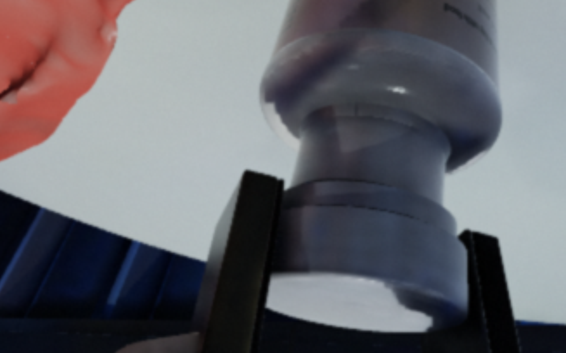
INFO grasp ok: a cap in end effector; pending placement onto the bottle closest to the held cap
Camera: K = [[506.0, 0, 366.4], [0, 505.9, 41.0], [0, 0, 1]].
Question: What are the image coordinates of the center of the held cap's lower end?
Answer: (363, 220)
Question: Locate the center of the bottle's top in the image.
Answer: (363, 212)
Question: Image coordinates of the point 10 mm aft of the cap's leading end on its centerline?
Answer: (357, 274)
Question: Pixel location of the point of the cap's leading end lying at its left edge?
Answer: (272, 208)
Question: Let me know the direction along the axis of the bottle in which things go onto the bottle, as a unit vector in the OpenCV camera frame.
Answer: [0.14, -0.78, 0.62]
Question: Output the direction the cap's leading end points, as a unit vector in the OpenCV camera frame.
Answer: [0.11, -0.77, 0.63]
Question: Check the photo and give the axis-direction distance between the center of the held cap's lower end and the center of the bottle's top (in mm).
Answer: 2.6
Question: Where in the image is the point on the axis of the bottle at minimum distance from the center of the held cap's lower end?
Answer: (361, 224)
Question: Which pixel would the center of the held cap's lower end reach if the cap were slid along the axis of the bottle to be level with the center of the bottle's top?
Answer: (365, 207)
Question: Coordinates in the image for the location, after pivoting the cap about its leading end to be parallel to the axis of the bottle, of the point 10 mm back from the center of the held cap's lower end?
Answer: (355, 274)
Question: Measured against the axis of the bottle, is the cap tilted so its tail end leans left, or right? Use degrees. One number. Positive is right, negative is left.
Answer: 1.8
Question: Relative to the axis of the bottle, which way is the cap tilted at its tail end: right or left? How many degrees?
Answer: 1.8 deg right
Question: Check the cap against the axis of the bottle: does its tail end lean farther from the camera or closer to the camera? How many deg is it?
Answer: 0.8 deg closer
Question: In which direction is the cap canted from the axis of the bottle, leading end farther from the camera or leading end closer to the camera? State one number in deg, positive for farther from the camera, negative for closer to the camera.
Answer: 0.8
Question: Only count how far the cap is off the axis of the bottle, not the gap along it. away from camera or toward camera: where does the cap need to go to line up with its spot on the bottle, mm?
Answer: away from camera, 2.6 mm
